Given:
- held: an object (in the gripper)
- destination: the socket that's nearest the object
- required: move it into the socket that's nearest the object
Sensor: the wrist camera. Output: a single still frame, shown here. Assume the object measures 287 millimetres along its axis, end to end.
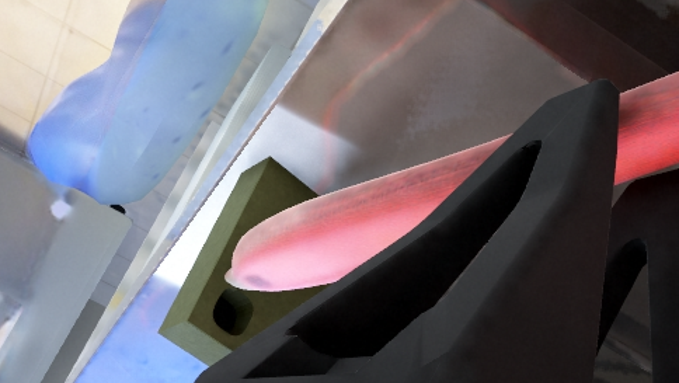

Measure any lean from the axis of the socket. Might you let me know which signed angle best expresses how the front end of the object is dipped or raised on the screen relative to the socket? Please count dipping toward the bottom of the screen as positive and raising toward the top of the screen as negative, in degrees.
-2°
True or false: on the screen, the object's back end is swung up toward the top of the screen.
False
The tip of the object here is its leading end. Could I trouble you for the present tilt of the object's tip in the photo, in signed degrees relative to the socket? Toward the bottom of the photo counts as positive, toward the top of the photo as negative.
-2°
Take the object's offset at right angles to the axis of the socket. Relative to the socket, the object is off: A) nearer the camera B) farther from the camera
A
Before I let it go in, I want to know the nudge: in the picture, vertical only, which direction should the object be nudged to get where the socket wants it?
Down
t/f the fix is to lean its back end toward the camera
false
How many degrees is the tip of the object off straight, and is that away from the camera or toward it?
7°, away from the camera
